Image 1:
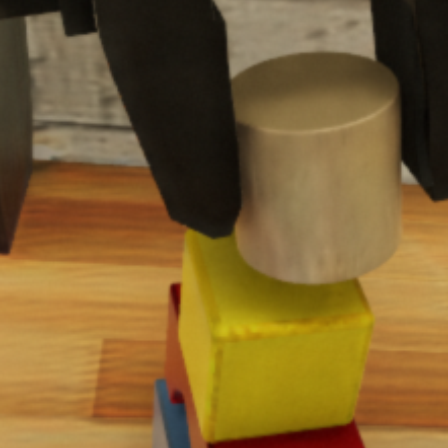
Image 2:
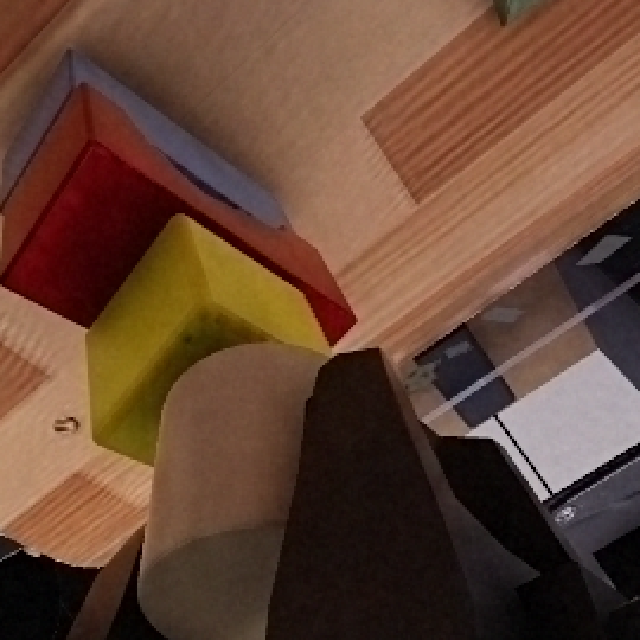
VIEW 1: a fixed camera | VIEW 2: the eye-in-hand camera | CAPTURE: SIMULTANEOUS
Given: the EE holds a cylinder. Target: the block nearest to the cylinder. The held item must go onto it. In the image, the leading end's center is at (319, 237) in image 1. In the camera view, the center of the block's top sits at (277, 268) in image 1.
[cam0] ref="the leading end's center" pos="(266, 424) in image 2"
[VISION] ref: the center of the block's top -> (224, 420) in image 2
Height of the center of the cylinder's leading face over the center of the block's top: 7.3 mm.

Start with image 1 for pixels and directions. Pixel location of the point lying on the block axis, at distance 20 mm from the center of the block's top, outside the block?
(288, 180)
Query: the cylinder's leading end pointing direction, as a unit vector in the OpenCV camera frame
[0.03, 0.83, 0.55]
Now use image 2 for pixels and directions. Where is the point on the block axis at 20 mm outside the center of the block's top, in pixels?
(251, 522)
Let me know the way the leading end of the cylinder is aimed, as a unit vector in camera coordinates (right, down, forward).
[-0.01, -0.69, 0.73]
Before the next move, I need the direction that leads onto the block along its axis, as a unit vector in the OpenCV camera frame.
[-0.22, -0.67, 0.71]
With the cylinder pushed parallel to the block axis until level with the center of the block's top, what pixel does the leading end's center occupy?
(255, 391)
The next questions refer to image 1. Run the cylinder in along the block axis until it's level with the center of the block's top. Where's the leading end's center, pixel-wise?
(314, 267)
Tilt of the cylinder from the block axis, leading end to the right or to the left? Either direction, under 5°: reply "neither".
right
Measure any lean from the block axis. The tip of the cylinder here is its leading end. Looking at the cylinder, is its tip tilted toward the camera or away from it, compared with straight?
toward
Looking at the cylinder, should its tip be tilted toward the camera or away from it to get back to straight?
away
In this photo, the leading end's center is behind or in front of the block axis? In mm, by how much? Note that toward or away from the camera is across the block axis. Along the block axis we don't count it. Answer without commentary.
2 mm behind
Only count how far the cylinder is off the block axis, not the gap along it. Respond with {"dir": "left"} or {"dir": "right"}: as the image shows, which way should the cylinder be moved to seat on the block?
{"dir": "left"}
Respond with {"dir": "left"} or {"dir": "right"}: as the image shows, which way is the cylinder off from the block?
{"dir": "right"}
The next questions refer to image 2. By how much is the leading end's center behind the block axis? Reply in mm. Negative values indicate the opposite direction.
-4
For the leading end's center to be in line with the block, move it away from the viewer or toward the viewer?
away
